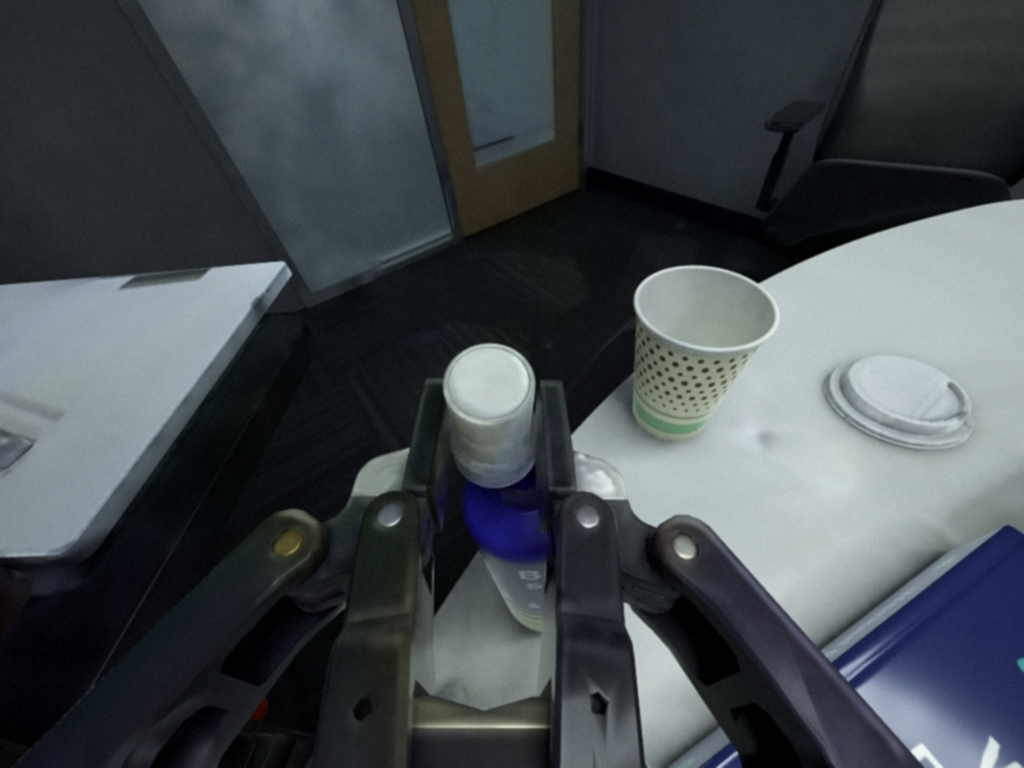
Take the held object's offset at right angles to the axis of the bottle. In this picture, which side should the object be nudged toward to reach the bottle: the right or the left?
It should be nudged toward the right.
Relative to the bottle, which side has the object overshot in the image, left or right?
Left
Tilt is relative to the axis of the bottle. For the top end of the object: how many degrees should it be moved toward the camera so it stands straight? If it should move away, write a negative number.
-16°
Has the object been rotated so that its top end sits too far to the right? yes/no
yes
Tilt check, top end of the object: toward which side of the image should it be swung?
Left
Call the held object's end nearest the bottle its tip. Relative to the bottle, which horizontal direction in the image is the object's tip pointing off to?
Left
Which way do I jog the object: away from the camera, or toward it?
toward
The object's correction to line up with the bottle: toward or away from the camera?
Toward
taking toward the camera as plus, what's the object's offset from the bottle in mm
-5 mm
